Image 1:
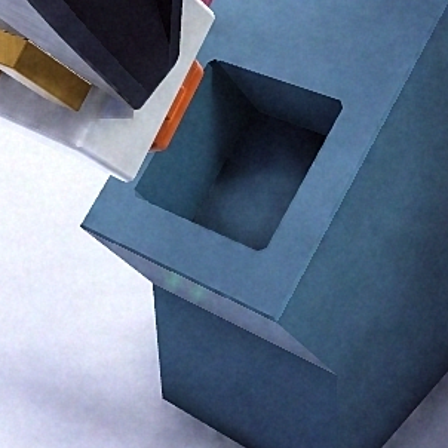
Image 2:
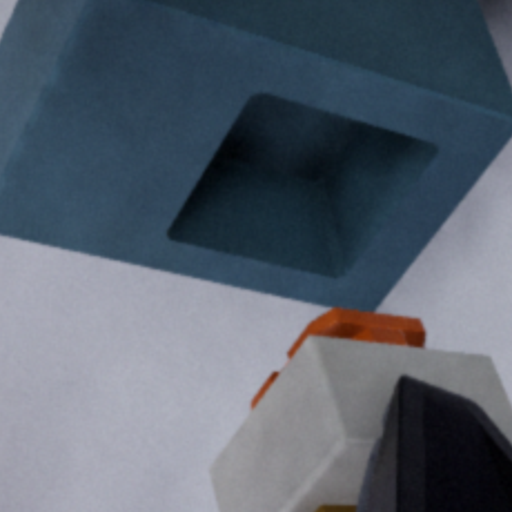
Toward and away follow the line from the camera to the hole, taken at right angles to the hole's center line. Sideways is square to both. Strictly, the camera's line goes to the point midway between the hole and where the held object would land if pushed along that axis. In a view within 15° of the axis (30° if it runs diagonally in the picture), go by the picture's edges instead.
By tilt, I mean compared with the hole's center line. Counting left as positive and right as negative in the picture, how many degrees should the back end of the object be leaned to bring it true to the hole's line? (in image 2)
6°
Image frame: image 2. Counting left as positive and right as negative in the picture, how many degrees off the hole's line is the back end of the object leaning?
-6°
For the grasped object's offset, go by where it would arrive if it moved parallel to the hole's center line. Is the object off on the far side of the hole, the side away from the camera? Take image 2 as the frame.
Yes
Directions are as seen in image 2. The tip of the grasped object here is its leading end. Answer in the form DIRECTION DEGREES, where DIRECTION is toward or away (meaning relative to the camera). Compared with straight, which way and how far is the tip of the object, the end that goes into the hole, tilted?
toward 3
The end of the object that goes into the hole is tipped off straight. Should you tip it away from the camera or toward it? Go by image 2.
away
